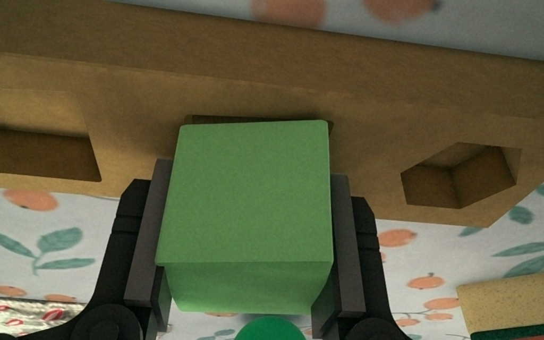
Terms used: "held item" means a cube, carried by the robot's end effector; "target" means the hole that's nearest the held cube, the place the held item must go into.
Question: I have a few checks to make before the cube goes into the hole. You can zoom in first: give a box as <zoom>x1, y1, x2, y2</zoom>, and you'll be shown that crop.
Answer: <zoom>100, 0, 430, 330</zoom>
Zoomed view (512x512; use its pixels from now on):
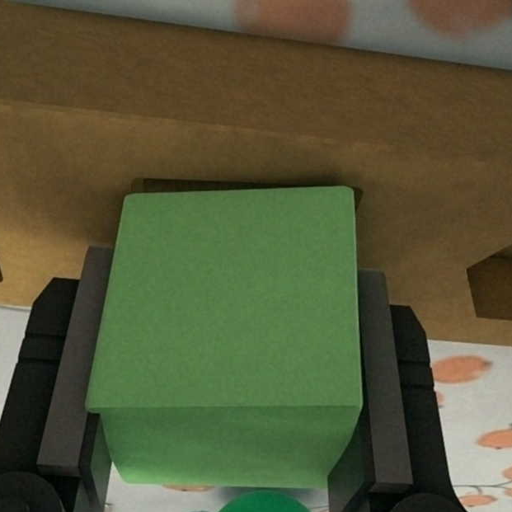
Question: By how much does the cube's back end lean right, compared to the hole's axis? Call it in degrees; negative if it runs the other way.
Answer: 0
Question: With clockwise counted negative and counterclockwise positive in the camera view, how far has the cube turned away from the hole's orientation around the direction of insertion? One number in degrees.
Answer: +7°
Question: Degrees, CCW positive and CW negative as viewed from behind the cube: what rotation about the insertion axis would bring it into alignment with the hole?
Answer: -7°
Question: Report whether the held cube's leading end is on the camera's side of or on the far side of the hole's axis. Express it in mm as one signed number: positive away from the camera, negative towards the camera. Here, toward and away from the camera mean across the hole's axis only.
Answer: -2
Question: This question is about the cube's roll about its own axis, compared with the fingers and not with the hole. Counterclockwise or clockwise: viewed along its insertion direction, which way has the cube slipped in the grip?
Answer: It has slipped counterclockwise in the grip.
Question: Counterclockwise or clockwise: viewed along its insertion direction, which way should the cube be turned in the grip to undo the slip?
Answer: It should be turned clockwise in the grip.
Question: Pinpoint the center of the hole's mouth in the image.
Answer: (237, 247)
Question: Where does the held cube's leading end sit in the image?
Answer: (238, 248)
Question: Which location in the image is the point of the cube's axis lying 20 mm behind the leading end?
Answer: (234, 344)
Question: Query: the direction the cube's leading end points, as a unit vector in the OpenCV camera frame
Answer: [0.01, -0.82, 0.58]
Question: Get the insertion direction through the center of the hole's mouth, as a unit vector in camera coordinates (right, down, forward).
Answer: [0.00, -0.81, 0.59]
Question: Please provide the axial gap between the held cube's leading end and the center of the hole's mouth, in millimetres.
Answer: 2
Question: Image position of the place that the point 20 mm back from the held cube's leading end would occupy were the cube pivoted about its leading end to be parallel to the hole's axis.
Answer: (235, 344)
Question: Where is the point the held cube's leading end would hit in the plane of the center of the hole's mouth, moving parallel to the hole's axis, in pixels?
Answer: (238, 241)
